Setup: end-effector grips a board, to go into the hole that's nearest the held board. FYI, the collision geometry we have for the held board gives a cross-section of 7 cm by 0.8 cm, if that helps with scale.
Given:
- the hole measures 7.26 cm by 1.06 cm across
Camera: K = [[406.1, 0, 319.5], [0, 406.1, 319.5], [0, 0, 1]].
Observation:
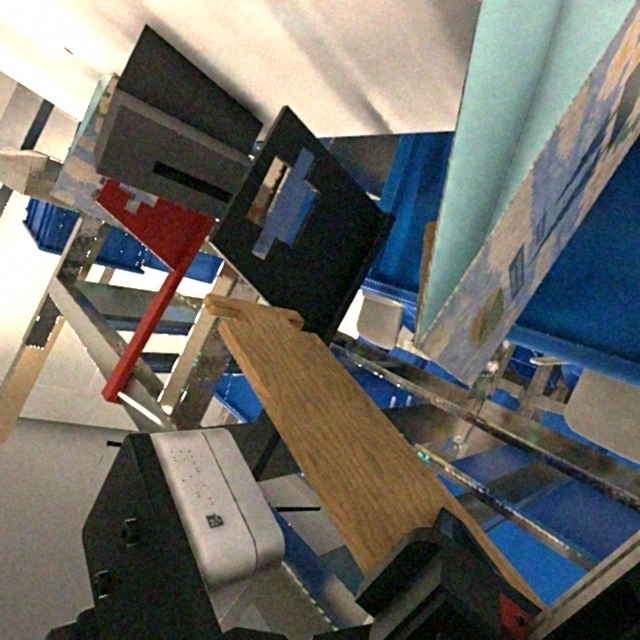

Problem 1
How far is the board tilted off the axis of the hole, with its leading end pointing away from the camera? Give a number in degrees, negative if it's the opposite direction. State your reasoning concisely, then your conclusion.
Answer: Leading end at (252, 306)
50 mm back along its center line: (290, 357)
If it were straight, that would be at (280, 363)
The difference has a component of 0.5 px closer to the camera
At about 1.1 px/mm, that's 0.5 / 1.1 = 0.5 mm
Its tail end leans asin(0.5 / 50) = 1° that way, so its leading end points farther from the camera
So: 1

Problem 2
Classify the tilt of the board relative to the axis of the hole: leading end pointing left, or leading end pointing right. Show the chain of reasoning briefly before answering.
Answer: Leading end at (252, 306)
50 mm back along its center line: (290, 357)
If it were straight, that would be at (280, 363)
The difference has a component of 10.9 px right
At about 1.82 px/mm, that's 10.9 / 1.82 = 6.0 mm
Its tail end leans asin(6.0 / 50) = 7° that way, so its leading end points left
So: Left

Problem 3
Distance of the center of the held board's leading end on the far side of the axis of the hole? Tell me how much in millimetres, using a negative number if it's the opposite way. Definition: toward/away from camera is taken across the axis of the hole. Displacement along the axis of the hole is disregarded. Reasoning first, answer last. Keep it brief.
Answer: Leading end at (252, 306), hole at (195, 183)
Gap along the axis ≈ 165.5 mm
Pushed straight in, it lands at (195, 191)
Its miss has a component of 7.2 px farther from the camera
Scale that way ≈ 1.09 px/mm
Offset = 7.2 / 1.09 = 6.6 mm
So: 6.6

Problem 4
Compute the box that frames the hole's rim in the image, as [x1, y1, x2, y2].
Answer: [151, 160, 233, 203]

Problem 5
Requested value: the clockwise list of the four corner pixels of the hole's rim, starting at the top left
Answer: (156, 160), (233, 194), (228, 203), (151, 171)

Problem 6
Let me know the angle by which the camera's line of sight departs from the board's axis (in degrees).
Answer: 44 degrees

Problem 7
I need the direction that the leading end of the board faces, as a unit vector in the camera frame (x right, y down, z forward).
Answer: [-0.52, -0.58, 0.63]

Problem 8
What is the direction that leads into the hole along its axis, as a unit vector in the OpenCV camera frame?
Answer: [-0.41, -0.64, 0.64]
